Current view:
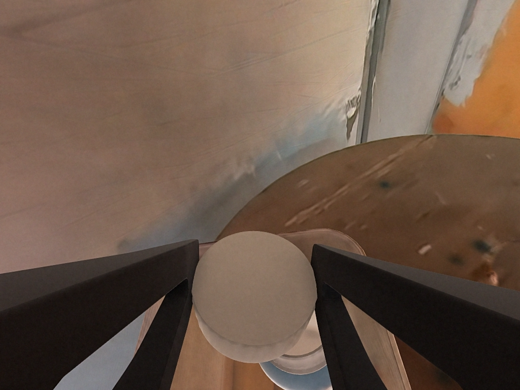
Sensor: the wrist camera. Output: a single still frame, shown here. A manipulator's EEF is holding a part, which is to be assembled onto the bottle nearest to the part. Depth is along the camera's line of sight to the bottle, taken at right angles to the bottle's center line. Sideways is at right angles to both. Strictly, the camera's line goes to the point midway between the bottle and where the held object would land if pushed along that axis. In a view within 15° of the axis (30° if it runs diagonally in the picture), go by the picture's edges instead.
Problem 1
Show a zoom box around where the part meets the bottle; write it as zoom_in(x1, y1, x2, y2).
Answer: zoom_in(110, 130, 370, 390)
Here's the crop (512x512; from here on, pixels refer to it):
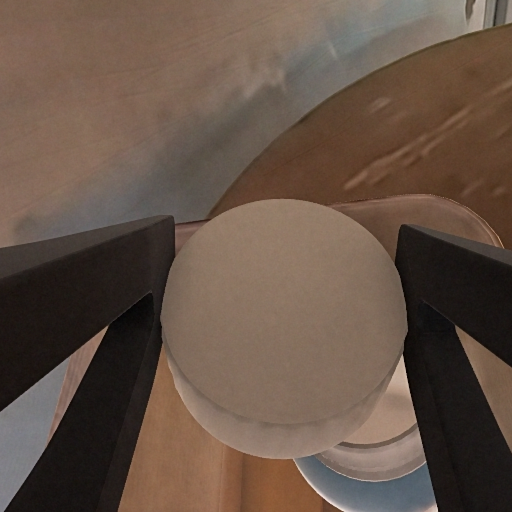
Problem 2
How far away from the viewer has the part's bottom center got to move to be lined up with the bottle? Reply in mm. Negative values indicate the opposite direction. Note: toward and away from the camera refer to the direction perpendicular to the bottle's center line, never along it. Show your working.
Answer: Bottom at (282, 330), bottle at (357, 348)
Gap along the axis ≈ 11.2 mm
Pushed straight on, it lands at (294, 349)
Its miss has a component of 29.8 px away from the viewer
Scale that way ≈ 5.19 px/mm
Offset = 29.8 / 5.19 = 5.7 mm
=> -5.7
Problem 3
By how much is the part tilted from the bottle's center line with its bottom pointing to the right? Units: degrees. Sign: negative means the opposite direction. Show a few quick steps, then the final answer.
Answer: Bottom at (282, 330)
10 mm back along its center line: (284, 301)
If it were straight, that would be at (269, 309)
The difference has a component of 17.5 px to the right
At about 5.98 px/mm, that's 17.5 / 5.98 = 2.9 mm
Its top leans asin(2.9 / 10) = 17° that way, so its bottom points to the left
=> -17
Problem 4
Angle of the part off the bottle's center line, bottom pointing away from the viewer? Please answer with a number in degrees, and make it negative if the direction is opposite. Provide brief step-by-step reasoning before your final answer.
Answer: Bottom at (282, 330)
10 mm back along its center line: (284, 301)
If it were straight, that would be at (269, 309)
The difference has a component of 1.5 px away from the viewer
At about 5.59 px/mm, that's 1.5 / 5.59 = 0.3 mm
Its top leans asin(0.3 / 10) = 2° that way, so its bottom points toward the viewer
=> -2
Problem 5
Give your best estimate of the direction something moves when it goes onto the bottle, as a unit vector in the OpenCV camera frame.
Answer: [0.20, 0.66, 0.73]
